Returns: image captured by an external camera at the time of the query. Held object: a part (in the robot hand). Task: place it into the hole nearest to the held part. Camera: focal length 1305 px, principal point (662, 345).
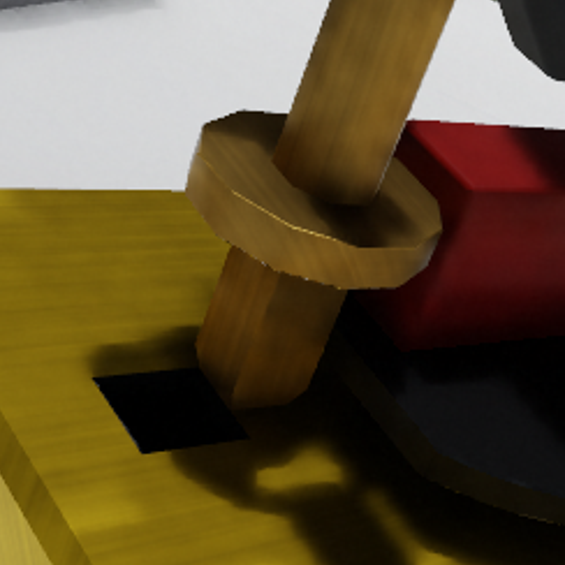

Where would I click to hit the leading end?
(243, 387)
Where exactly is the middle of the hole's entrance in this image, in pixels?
(171, 408)
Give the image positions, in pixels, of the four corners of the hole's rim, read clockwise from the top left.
(99, 380), (196, 370), (242, 435), (145, 450)
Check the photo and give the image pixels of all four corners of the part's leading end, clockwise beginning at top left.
(192, 366), (259, 361), (294, 407), (226, 415)
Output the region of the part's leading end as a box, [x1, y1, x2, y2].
[192, 361, 294, 415]
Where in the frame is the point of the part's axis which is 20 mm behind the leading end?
(303, 234)
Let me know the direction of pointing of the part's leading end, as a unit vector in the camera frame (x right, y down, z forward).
[-0.44, 0.78, 0.44]
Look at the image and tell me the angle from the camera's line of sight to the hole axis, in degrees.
52.4
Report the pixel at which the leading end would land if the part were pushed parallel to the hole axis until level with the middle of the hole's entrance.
(241, 394)
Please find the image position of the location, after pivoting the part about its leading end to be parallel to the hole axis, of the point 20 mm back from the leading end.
(300, 234)
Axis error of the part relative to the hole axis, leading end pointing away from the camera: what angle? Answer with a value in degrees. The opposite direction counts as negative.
-0.5
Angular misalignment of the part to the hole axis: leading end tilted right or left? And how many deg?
0.6 degrees left
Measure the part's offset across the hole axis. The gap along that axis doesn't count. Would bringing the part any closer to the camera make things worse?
No
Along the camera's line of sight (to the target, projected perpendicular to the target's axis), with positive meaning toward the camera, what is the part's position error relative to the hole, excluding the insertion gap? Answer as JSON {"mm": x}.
{"mm": -5.8}
